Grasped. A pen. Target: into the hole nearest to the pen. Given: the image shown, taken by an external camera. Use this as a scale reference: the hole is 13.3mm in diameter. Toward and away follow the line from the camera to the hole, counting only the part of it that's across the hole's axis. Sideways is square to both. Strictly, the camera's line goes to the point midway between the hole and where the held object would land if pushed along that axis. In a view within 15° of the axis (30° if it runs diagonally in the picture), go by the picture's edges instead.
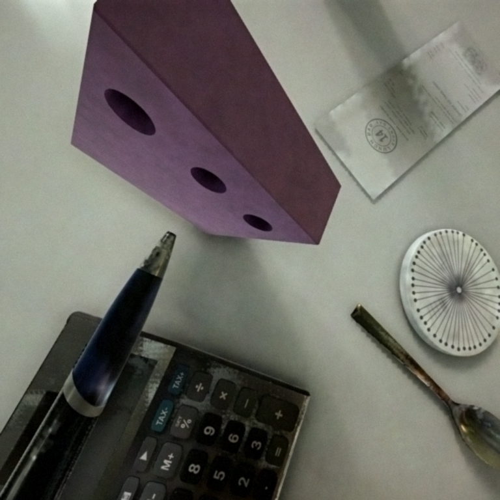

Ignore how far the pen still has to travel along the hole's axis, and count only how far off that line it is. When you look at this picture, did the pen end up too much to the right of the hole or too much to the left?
left

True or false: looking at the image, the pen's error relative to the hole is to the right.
False

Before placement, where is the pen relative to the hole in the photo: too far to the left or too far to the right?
It's too far to the left.

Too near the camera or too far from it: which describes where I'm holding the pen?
Too far from it.
